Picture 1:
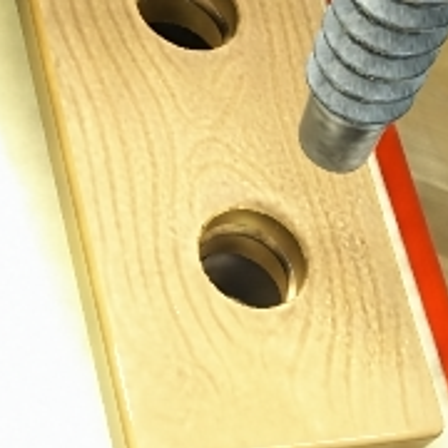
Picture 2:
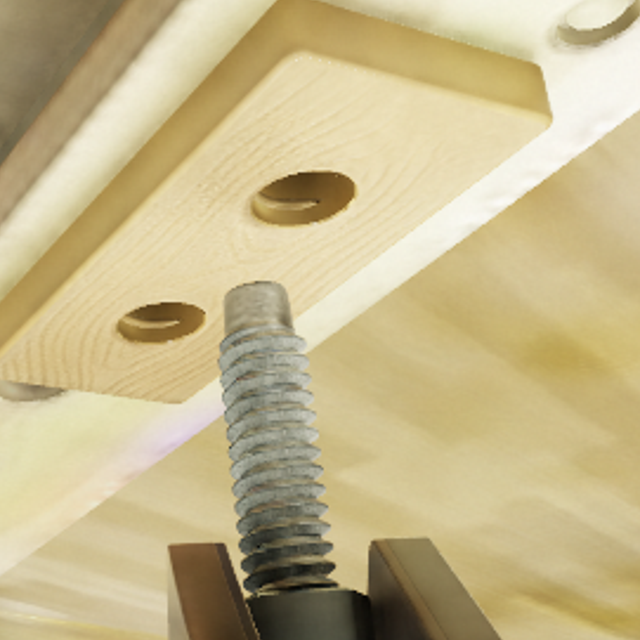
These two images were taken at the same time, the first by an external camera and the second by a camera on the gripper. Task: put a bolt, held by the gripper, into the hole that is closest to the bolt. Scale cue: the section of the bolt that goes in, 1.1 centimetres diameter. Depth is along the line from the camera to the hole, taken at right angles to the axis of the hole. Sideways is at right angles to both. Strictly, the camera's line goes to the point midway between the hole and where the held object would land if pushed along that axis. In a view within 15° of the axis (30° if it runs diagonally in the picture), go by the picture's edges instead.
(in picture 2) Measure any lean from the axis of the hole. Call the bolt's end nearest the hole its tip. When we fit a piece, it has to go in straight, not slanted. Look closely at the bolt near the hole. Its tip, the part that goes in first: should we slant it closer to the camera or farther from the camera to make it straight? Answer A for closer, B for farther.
B

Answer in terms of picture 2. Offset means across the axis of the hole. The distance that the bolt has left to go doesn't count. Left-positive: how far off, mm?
8 mm

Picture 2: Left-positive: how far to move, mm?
-8 mm
